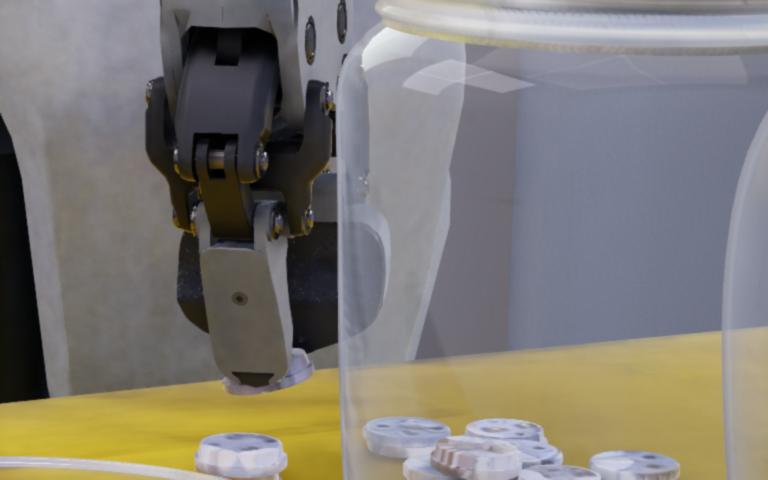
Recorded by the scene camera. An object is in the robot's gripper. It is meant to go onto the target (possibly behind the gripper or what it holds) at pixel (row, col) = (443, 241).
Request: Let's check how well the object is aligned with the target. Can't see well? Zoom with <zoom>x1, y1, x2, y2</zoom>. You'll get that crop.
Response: <zoom>170, 240, 410, 480</zoom>
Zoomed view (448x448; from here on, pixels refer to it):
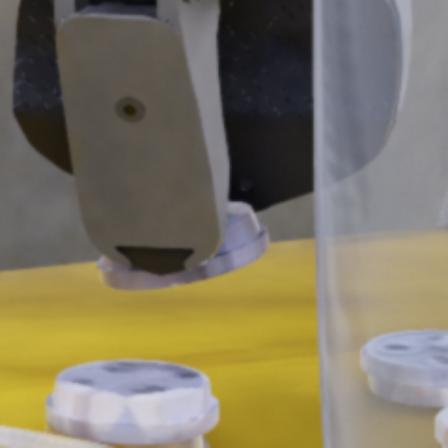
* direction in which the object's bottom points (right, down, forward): [0.20, 0.96, 0.18]
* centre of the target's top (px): (132, 379)
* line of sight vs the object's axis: 77.2°
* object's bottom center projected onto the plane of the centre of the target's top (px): (183, 370)
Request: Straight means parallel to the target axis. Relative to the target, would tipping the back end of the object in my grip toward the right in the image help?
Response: Yes
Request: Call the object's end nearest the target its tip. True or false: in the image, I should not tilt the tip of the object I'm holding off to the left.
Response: False
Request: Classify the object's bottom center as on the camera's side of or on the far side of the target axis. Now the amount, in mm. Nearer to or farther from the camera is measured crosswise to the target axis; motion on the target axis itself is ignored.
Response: far side, 6 mm
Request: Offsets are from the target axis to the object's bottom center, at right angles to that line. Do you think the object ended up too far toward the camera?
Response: No
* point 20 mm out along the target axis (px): (135, 248)
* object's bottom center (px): (186, 265)
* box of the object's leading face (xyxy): [101, 239, 270, 291]
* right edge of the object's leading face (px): (270, 247)
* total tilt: 13.3°
